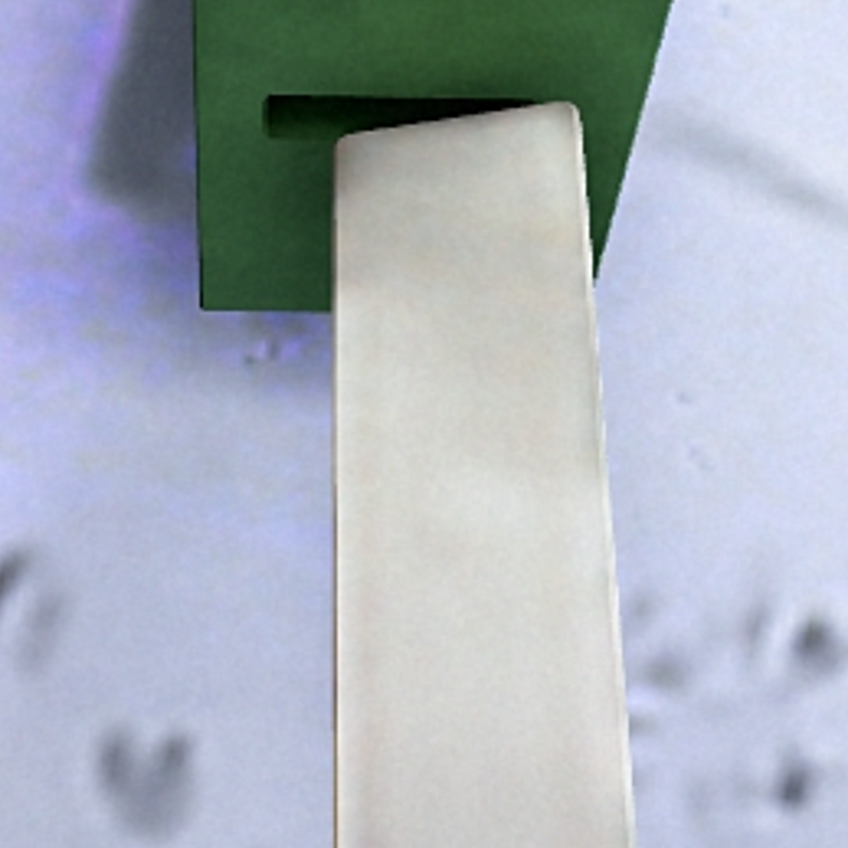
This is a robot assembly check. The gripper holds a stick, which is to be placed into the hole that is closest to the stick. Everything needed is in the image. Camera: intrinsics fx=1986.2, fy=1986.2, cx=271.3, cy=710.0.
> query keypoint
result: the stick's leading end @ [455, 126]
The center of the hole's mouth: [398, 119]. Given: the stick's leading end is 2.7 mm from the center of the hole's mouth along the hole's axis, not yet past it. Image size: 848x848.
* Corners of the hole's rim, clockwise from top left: [263, 94], [538, 99], [529, 144], [262, 138]
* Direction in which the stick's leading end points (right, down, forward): [0.01, -0.89, 0.46]
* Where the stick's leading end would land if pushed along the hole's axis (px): [454, 97]
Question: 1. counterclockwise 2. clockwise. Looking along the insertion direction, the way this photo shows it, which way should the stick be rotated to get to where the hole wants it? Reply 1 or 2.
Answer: 2
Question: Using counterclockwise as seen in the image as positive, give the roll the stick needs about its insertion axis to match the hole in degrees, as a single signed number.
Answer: -14.1
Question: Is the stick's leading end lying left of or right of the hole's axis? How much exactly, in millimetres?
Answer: 4.1 mm right
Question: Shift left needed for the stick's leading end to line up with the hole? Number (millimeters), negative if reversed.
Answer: +4.1
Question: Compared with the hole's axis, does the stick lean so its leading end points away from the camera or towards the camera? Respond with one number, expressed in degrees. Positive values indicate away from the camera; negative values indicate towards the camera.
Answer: +2.9
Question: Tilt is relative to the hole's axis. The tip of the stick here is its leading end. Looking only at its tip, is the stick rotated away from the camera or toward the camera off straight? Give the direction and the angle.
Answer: Away from the camera, 2.9°
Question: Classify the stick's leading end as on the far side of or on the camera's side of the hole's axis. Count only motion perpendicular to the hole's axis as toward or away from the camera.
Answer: Camera's side
